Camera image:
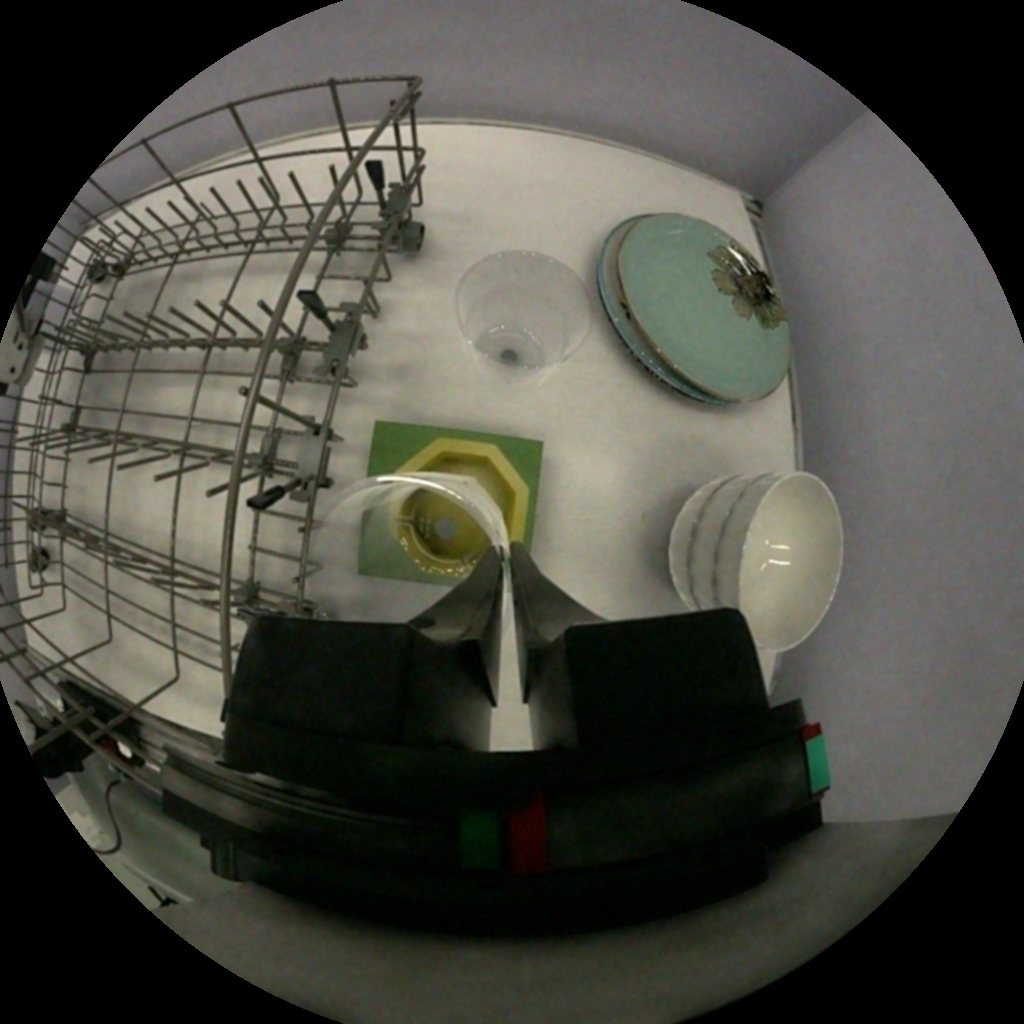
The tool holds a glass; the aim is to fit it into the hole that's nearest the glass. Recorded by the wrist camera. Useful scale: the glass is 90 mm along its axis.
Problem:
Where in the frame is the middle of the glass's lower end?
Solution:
x=448, y=525

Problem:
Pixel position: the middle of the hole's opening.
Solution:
x=458, y=508

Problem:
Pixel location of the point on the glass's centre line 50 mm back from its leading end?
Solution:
x=427, y=553

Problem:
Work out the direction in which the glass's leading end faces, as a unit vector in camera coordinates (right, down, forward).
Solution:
[0.03, -0.22, 0.97]

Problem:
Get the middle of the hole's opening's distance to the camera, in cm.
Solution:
22.9 cm

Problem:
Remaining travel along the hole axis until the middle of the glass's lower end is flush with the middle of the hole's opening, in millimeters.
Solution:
Unclear when looking along the axis: about 0 to 20 mm. A side view would help.

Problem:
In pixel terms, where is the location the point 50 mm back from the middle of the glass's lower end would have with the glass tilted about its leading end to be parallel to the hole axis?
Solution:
x=443, y=531

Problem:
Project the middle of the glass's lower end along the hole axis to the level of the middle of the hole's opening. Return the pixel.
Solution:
x=448, y=524

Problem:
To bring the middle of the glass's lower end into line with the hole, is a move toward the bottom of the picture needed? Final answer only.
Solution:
no

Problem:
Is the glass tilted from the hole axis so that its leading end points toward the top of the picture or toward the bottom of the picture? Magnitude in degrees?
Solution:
up, 11.7°

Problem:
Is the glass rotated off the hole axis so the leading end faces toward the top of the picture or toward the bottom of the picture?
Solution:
up

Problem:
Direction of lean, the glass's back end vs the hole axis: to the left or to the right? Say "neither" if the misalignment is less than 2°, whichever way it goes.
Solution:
left

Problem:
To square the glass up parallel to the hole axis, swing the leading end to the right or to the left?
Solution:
left
